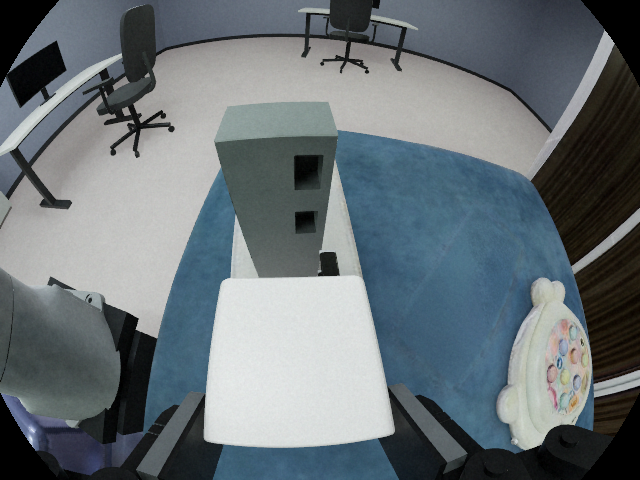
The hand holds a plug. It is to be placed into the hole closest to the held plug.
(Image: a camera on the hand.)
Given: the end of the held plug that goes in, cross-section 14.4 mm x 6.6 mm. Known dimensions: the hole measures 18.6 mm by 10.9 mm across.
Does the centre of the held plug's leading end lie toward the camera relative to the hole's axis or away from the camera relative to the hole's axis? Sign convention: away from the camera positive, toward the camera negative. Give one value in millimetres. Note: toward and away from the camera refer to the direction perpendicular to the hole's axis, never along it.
-7.9
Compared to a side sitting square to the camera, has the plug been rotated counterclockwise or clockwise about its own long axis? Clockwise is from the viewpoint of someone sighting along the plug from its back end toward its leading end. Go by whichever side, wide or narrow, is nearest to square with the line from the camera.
Clockwise
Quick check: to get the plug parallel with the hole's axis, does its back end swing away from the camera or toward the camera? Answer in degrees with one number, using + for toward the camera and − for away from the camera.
-13
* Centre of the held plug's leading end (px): (326, 260)
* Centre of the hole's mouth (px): (306, 223)
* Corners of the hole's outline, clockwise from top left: (295, 211), (318, 210), (316, 232), (295, 233)
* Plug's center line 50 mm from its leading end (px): (342, 383)
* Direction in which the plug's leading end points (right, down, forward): [-0.09, -0.71, 0.70]
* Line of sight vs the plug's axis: 50 deg
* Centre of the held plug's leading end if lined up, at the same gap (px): (310, 270)
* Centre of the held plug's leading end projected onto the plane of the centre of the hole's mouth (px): (319, 211)
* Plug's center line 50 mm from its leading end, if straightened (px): (341, 385)
